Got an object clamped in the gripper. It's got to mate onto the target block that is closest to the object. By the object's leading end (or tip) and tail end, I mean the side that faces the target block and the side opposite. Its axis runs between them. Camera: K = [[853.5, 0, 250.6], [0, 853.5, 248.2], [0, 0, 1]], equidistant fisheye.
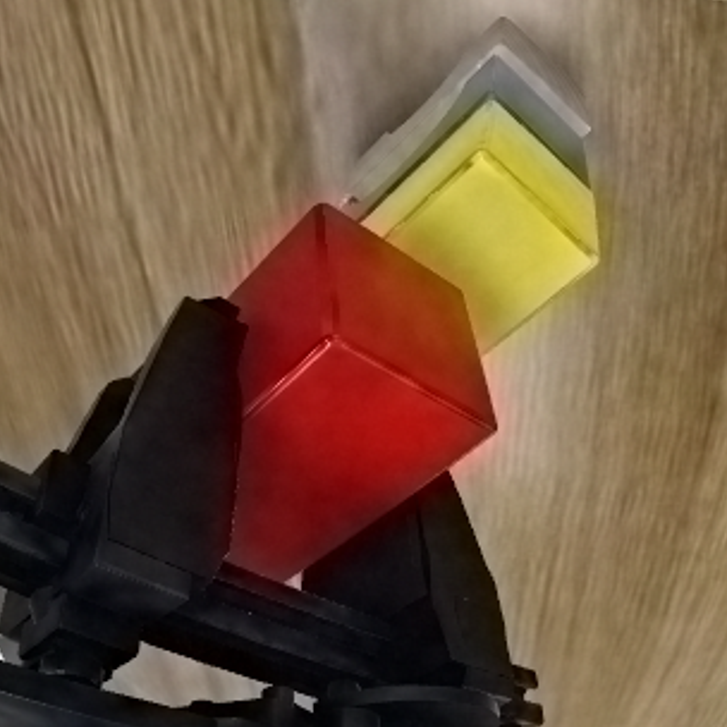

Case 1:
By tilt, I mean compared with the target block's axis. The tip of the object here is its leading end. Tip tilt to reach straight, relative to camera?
4° away from the camera.
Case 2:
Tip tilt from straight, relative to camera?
4° toward the camera.
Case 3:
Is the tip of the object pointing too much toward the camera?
Yes
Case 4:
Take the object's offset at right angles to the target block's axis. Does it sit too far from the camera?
Yes.
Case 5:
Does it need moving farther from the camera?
No.
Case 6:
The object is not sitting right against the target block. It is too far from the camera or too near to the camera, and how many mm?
Too far from the camera, by 10.1 mm.
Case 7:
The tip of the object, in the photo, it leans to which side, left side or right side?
left
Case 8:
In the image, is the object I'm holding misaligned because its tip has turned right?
No
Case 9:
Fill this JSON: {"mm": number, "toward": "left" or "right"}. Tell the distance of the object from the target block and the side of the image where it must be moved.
{"mm": 20.7, "toward": "right"}
